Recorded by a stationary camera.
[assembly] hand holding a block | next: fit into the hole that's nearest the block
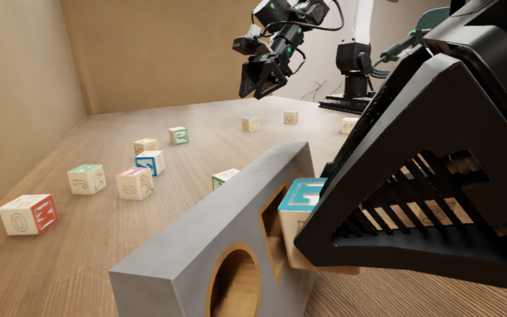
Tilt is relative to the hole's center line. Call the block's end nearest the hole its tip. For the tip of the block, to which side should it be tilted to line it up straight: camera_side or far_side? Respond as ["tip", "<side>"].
["tip", "far_side"]
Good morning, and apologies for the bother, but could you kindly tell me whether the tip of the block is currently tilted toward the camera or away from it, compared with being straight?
Toward
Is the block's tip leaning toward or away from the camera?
It's leaning toward the camera.
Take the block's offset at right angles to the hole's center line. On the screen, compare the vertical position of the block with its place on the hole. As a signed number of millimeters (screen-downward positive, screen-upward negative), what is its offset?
-3 mm
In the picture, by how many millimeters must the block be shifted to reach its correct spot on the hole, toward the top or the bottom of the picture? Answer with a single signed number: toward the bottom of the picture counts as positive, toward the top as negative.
+3 mm
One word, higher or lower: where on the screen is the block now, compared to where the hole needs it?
higher
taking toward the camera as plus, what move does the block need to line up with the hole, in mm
-2 mm
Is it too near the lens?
Yes
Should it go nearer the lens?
No
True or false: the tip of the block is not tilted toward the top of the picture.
False
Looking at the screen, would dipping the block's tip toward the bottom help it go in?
Yes
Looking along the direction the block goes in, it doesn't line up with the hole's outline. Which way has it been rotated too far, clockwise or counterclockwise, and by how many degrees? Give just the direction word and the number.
counterclockwise 4.6
